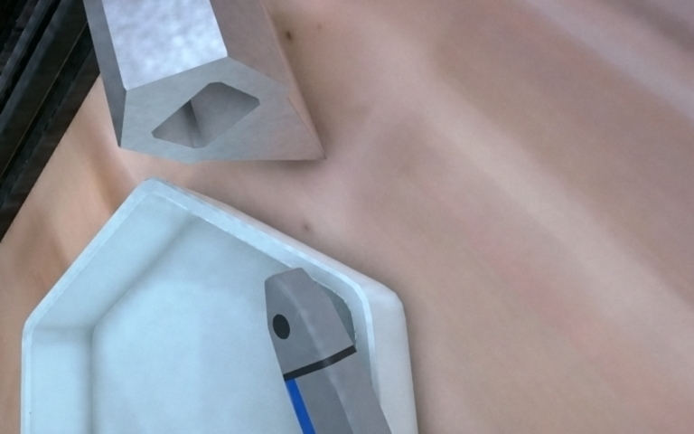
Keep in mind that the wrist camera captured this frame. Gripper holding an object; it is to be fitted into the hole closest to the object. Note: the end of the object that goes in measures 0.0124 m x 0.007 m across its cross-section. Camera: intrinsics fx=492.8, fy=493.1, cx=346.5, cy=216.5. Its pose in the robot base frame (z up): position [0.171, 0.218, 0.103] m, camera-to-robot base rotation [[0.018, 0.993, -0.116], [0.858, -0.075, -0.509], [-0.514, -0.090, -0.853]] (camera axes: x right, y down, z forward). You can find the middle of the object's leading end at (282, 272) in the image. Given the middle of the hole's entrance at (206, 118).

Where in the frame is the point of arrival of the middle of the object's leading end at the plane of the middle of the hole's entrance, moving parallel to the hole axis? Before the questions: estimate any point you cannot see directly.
(228, 106)
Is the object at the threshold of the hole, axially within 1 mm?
No
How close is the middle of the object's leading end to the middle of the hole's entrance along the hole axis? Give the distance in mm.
33 mm
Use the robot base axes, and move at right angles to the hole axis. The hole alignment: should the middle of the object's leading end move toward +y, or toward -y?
-y
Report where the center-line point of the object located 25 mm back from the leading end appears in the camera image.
(342, 423)
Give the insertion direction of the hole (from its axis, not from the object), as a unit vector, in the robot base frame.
[-0.92, -0.38, 0.00]
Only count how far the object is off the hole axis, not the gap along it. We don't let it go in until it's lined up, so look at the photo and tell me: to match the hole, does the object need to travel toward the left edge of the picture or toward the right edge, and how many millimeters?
Toward the left edge, 4 mm
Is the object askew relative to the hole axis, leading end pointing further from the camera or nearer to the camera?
Nearer
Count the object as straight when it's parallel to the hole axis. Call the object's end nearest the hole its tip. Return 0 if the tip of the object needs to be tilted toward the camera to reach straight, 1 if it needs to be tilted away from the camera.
1
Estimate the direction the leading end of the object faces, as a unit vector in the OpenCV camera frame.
[-0.39, -0.90, 0.19]
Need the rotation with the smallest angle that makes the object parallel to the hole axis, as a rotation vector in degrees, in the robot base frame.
[3, -6, 1]
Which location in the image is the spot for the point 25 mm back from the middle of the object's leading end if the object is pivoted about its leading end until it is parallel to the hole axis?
(334, 429)
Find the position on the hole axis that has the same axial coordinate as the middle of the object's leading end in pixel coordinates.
(258, 283)
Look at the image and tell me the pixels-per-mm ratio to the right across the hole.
5.6
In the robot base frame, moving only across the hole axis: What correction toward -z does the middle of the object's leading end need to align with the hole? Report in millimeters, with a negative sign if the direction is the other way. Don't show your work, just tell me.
-1
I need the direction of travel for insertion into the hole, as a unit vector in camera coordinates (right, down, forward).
[-0.34, -0.89, 0.30]
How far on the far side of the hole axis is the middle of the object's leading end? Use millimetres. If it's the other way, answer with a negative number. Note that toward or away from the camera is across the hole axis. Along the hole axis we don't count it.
-2
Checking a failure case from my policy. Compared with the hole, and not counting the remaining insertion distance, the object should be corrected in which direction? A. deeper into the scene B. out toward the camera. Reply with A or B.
A
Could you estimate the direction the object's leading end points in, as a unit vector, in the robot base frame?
[-0.92, -0.36, 0.12]
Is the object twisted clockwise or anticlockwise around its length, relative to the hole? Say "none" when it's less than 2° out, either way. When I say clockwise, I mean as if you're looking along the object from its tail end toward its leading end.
Anticlockwise
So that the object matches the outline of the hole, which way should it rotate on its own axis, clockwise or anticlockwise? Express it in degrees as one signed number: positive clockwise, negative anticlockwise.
13.8
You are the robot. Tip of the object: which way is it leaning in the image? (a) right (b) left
b
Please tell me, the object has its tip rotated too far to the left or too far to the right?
Too far to the left.
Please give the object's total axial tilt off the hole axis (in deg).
7.1°
